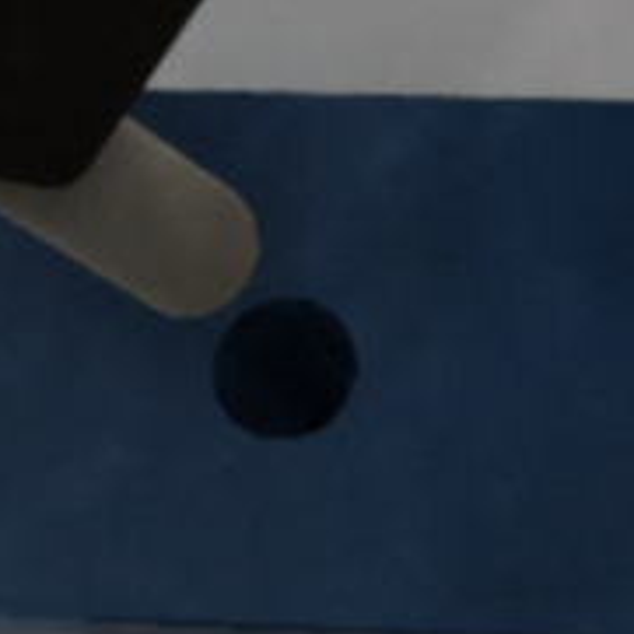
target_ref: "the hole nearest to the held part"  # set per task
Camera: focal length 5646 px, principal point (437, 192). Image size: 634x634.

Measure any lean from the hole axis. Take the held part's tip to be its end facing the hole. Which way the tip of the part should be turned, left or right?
It should be turned to the left.

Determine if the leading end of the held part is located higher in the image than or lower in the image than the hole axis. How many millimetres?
Higher, 1 mm

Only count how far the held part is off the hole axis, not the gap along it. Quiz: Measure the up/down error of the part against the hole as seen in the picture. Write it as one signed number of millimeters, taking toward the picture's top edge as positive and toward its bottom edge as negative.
+1 mm

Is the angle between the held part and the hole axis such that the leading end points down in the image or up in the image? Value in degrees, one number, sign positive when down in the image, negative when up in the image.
-4

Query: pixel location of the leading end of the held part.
(197, 252)

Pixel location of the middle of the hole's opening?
(284, 368)

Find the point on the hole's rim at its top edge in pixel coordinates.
(285, 296)

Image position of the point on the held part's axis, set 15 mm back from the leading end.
(108, 193)

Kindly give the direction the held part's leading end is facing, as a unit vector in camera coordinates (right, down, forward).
[0.33, 0.25, 0.91]

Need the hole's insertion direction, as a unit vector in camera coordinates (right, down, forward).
[0.20, 0.33, 0.92]

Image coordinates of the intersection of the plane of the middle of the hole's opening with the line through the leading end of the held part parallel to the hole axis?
(272, 351)

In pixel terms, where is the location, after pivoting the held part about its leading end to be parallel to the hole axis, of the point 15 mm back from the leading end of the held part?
(138, 174)

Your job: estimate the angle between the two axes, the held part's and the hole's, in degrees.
9°
